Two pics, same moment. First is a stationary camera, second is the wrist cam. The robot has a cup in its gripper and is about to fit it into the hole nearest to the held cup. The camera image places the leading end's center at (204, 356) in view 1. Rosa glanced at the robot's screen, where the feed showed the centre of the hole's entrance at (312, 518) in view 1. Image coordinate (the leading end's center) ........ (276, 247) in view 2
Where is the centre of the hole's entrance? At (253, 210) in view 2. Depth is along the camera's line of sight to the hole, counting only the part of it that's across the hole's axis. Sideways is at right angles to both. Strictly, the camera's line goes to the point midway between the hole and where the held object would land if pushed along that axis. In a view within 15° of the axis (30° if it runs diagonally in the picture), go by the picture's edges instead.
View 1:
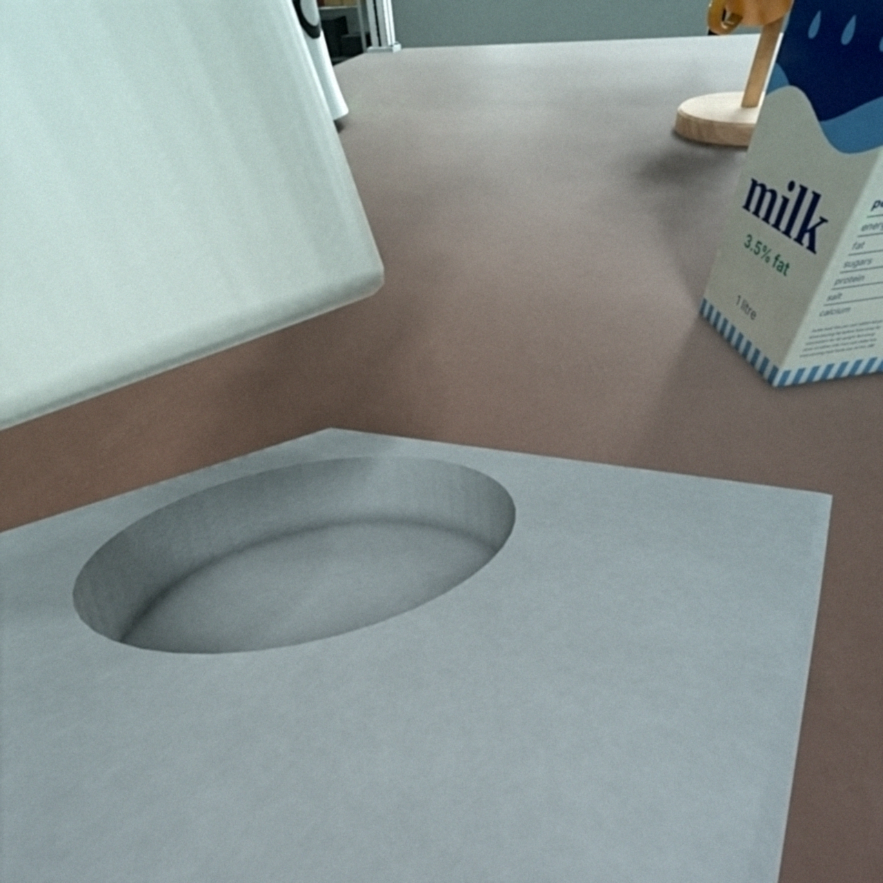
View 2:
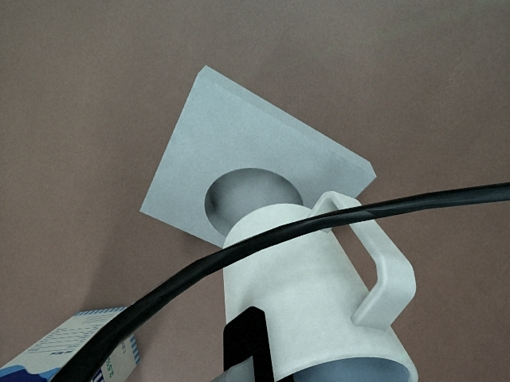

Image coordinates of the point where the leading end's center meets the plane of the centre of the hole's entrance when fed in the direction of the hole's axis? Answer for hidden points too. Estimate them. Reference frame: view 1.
(236, 508)
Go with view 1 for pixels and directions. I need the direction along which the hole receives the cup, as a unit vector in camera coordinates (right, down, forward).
[0.09, 0.96, 0.27]
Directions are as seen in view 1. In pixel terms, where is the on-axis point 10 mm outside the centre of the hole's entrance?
(305, 471)
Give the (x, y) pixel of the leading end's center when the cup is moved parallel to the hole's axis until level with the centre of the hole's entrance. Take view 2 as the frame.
(277, 217)
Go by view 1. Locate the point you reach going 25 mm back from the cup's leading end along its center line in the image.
(142, 228)
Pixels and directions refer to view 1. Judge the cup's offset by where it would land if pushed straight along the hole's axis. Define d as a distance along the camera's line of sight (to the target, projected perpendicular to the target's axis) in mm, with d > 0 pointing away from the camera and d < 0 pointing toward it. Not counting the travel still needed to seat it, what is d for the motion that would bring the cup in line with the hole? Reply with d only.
-15.0
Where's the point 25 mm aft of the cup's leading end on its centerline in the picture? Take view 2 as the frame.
(285, 273)
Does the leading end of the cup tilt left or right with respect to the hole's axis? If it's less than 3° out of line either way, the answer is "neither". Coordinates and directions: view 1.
Right
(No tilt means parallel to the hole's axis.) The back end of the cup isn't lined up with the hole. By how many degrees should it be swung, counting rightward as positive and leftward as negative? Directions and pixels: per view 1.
+14°
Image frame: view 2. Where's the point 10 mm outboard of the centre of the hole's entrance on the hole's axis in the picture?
(252, 218)
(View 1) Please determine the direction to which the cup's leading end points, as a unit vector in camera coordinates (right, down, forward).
[0.33, 0.90, 0.29]
